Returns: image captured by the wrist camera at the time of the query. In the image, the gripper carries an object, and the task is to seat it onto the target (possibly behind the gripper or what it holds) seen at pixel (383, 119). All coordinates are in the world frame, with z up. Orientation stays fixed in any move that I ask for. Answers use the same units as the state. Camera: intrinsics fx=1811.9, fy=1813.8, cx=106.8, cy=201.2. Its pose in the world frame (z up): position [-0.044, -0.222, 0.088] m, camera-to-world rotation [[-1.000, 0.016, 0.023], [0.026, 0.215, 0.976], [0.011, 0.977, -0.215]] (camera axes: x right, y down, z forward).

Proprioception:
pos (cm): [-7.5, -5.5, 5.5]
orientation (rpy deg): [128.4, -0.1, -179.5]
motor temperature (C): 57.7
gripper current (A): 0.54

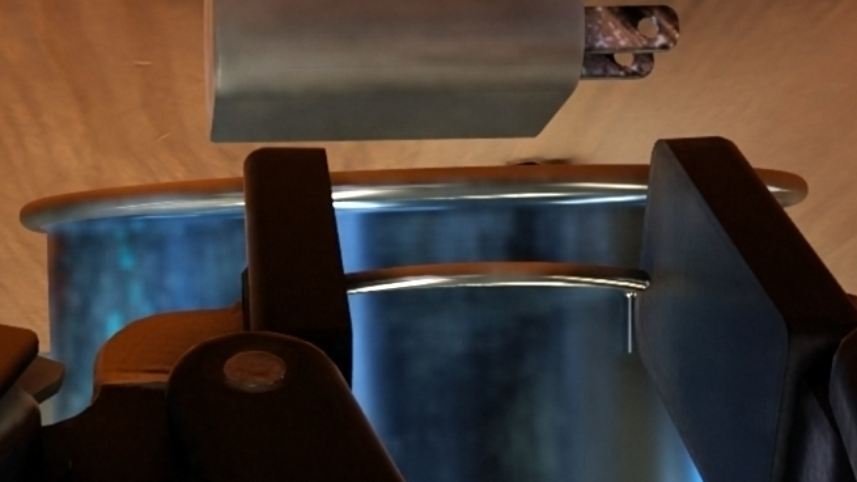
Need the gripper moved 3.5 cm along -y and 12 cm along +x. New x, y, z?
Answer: [4.5, -9.0, 5.5]
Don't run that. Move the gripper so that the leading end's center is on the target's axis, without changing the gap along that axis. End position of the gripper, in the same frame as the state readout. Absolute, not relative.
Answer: [-7.5, -4.2, 5.5]
